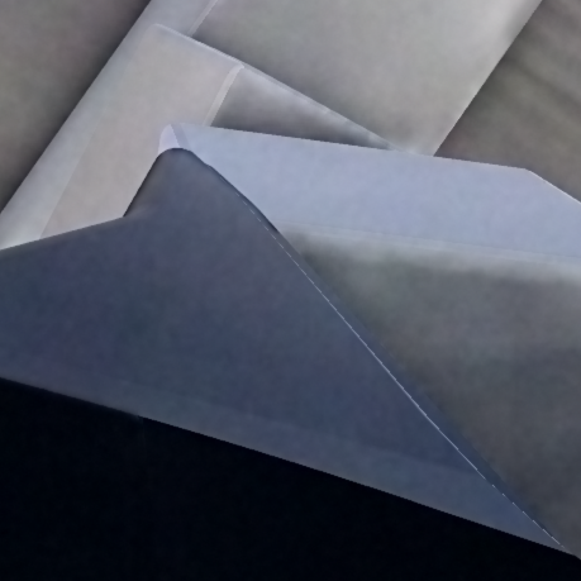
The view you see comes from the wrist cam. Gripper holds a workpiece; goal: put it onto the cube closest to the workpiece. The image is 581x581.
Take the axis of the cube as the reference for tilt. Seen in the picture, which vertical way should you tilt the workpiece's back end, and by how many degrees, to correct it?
Down, 1.7°
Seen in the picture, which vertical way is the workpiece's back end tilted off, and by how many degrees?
Up, 1.7°
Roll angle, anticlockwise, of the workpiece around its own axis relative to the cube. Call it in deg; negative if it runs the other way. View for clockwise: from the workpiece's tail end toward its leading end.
19.6
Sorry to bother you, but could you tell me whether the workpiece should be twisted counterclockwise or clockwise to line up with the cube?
Clockwise
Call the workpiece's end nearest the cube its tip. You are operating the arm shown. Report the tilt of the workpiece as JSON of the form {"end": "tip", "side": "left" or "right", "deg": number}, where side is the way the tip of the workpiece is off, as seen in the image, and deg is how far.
{"end": "tip", "side": "right", "deg": 9.8}
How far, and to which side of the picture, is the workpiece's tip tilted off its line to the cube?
9.8° to the right
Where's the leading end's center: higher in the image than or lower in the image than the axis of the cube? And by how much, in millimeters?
0.4 mm lower
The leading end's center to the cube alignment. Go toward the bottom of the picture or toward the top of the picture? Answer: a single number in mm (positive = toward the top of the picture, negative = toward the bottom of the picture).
0.4
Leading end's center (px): (322, 329)
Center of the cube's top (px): (309, 308)
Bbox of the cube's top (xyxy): [58, 61, 533, 521]
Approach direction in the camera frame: [-0.38, -0.25, 0.89]
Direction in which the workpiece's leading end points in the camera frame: [-0.21, -0.24, 0.95]
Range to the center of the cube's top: 10.2 cm
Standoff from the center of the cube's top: 3.9 mm
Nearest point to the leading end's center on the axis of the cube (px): (326, 324)
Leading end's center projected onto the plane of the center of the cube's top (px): (306, 313)
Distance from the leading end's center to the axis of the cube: 0.5 mm
